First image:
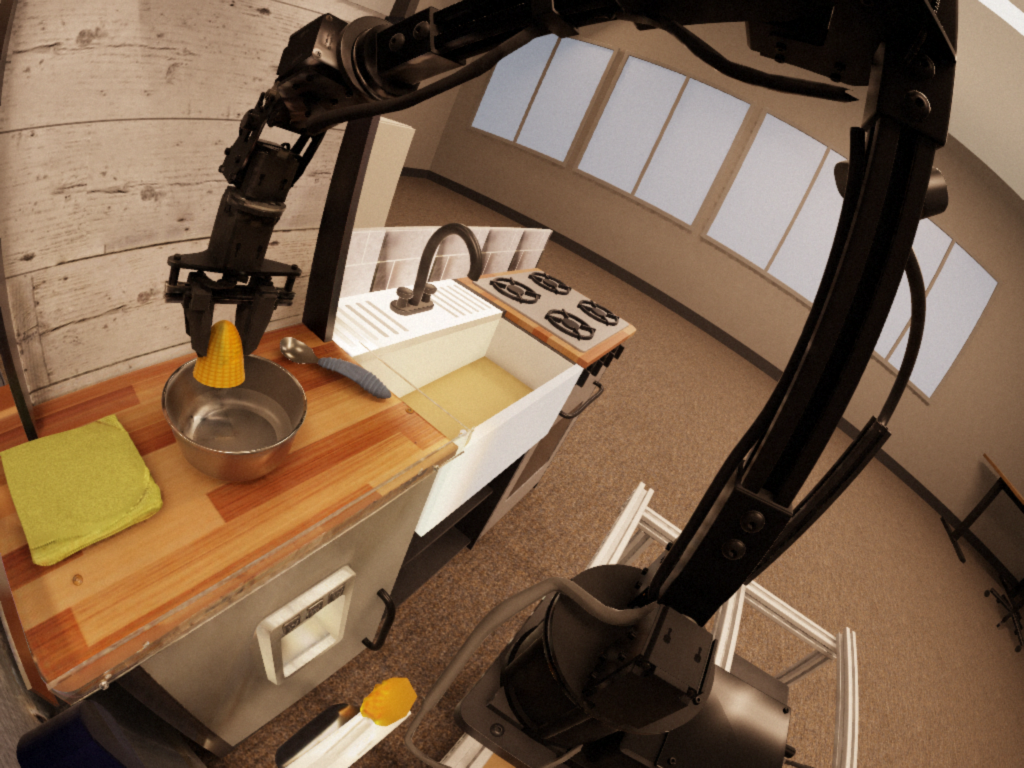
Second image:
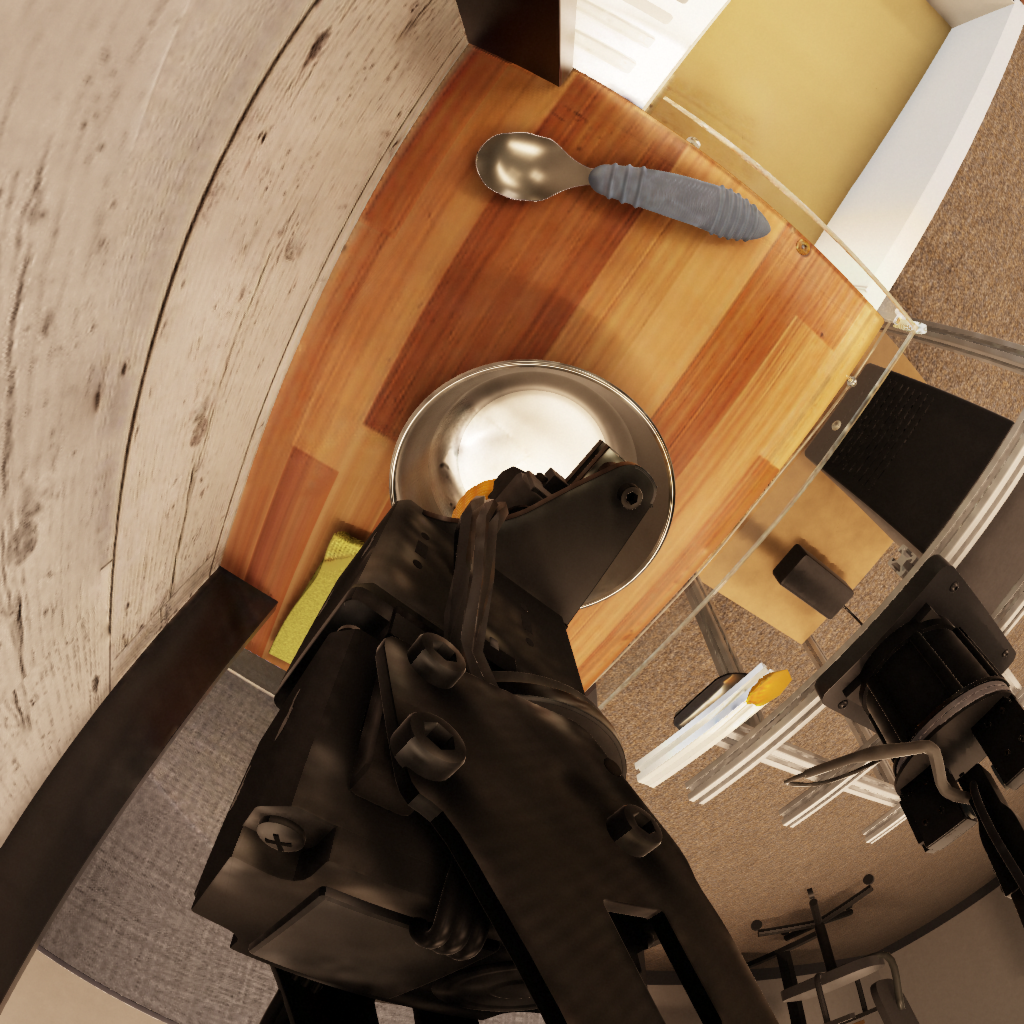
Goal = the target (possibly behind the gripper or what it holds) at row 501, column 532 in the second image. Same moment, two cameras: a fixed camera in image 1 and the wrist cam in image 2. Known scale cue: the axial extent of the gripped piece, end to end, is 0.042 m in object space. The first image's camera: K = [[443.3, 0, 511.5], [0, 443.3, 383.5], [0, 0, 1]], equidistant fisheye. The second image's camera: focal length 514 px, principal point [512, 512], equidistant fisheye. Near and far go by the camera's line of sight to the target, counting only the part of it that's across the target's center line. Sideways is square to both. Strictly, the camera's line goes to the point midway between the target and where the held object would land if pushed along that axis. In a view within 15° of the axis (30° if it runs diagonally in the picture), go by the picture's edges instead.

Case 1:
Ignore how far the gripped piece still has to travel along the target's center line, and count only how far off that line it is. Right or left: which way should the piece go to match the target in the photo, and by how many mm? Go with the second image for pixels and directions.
Right, 10.8 mm

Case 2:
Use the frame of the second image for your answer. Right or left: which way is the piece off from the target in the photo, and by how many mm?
Left, 10.8 mm

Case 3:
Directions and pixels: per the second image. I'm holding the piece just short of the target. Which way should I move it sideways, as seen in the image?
Right.

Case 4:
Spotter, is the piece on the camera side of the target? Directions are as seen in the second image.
No

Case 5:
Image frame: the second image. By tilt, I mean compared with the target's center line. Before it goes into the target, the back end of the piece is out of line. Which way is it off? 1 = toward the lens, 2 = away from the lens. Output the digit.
1

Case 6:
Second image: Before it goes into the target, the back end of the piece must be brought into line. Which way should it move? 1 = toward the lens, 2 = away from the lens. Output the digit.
2
